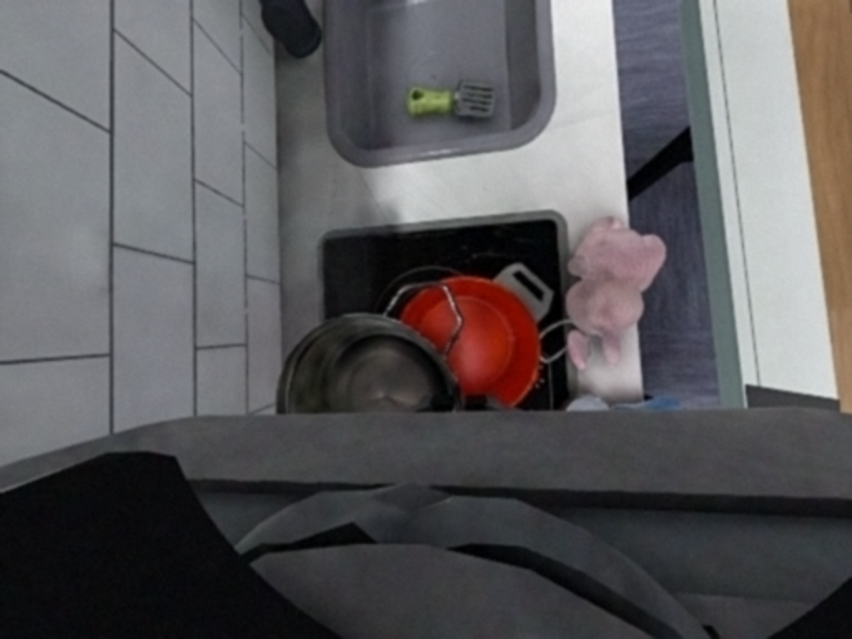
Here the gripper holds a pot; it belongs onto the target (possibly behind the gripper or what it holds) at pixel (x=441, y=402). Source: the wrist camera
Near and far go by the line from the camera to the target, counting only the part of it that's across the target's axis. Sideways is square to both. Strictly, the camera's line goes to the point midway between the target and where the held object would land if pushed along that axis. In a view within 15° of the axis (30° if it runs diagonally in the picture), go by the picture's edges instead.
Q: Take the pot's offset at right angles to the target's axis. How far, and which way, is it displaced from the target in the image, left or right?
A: 33.0 mm left
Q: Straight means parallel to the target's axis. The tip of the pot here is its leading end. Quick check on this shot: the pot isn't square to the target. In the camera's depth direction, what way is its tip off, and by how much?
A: Toward the camera, 7°
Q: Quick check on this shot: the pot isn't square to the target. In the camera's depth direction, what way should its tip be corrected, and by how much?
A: Away from the camera, 7°
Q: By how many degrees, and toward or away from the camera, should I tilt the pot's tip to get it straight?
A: 7 degrees, away from the camera.
